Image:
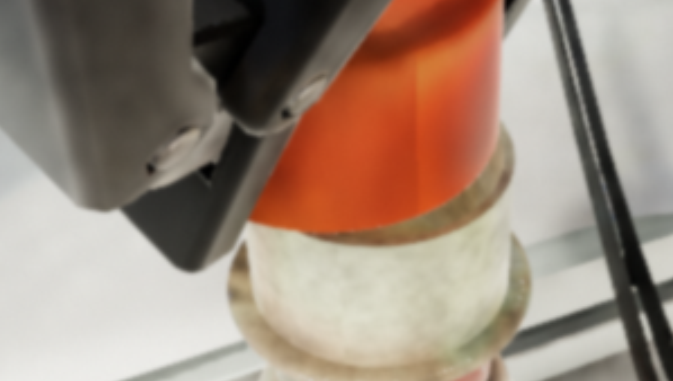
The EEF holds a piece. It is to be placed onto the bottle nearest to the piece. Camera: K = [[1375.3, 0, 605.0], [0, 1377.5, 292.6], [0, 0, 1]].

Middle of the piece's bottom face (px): (334, 123)
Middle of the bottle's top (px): (377, 153)
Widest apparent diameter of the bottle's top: 278 px
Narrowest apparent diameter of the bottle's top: 174 px
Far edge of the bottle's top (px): (372, 70)
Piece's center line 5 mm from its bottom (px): (332, 92)
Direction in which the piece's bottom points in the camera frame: [-0.08, 0.71, 0.70]
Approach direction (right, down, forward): [-0.09, 0.71, 0.70]
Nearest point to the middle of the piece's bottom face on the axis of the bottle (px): (375, 99)
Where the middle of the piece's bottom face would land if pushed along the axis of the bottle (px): (337, 177)

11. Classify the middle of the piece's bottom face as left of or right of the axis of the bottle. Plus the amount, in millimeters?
Left, 5.5 mm

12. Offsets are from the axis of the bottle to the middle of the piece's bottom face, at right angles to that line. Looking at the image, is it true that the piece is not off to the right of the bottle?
Yes

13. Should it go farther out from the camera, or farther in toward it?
Farther out from the camera, 4.9 mm.

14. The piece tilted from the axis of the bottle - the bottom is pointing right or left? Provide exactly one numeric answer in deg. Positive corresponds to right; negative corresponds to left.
0
